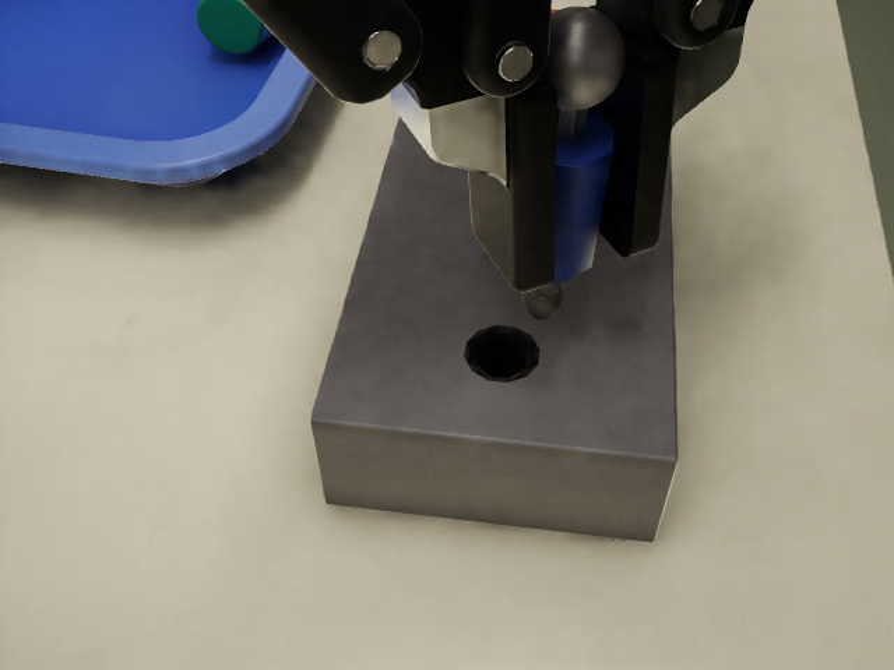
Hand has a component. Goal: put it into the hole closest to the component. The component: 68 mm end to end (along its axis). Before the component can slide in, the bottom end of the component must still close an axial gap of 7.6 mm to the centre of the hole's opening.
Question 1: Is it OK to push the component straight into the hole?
Not yet. Swing the component's top 4° away from the camera, pivoting on its bottom. Move the component 7.1 mm left and 5.2 mm toward the camera. Then slide it straight in.
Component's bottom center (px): (540, 311)
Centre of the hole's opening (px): (502, 353)
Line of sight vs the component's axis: 39°
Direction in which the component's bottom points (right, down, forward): [-0.01, 0.61, 0.79]
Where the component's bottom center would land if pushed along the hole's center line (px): (538, 336)
